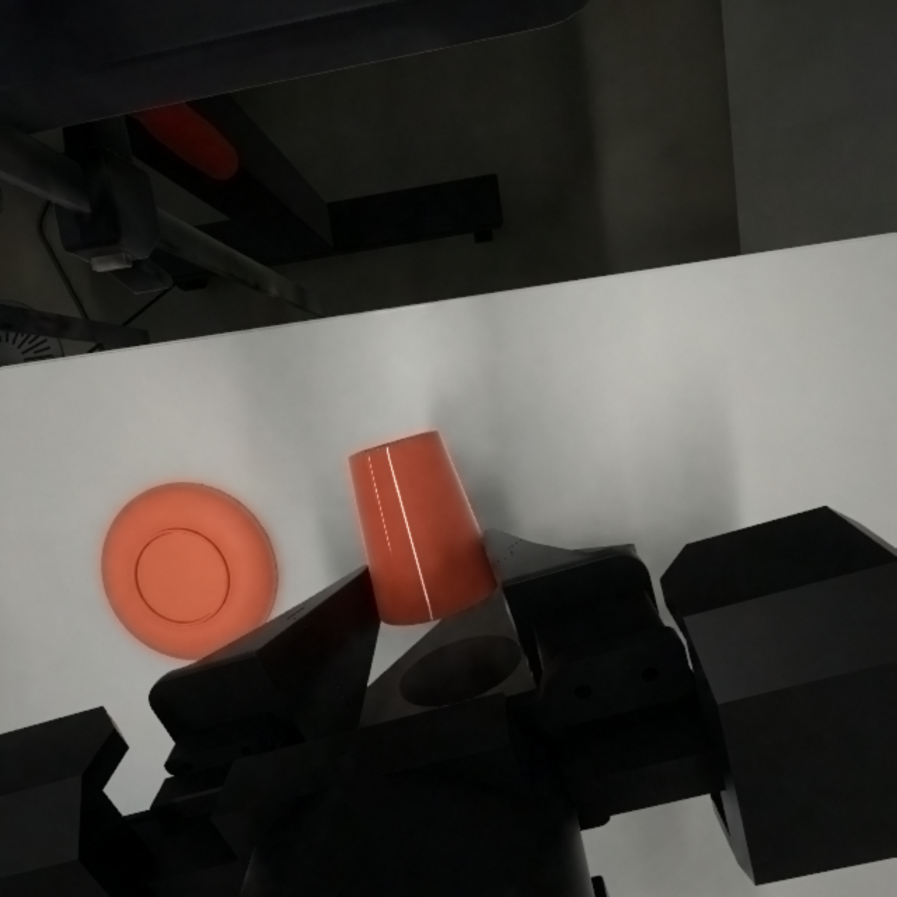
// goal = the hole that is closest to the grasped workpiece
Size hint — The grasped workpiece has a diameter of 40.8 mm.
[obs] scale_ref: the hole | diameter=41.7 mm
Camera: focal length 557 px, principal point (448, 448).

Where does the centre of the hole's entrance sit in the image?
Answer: (460, 667)
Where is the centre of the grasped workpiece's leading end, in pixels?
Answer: (439, 597)
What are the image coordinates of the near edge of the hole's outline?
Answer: (470, 698)
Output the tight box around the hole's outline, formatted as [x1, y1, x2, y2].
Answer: [399, 635, 521, 706]
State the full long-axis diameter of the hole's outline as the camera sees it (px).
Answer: 129 px
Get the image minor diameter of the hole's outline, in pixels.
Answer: 59 px
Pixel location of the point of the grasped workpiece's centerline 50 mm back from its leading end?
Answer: (395, 451)
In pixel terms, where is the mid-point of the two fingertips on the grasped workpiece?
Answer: (433, 555)
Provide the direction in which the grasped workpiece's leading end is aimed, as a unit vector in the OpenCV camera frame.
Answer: [0.28, 0.96, 0.06]
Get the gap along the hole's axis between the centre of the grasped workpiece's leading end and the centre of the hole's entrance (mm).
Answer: 23.7 mm
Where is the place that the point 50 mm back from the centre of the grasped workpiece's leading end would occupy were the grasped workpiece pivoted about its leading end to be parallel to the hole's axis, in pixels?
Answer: (394, 451)
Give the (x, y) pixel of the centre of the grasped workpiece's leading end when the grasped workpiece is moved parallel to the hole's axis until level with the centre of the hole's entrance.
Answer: (460, 663)
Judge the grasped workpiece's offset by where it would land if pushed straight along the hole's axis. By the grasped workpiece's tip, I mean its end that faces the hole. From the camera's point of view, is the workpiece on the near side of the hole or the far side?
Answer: The far side.
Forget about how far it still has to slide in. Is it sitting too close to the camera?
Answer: No
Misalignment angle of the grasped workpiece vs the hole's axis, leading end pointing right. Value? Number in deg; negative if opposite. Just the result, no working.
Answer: -1
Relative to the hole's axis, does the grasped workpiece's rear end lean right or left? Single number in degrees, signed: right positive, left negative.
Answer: 1
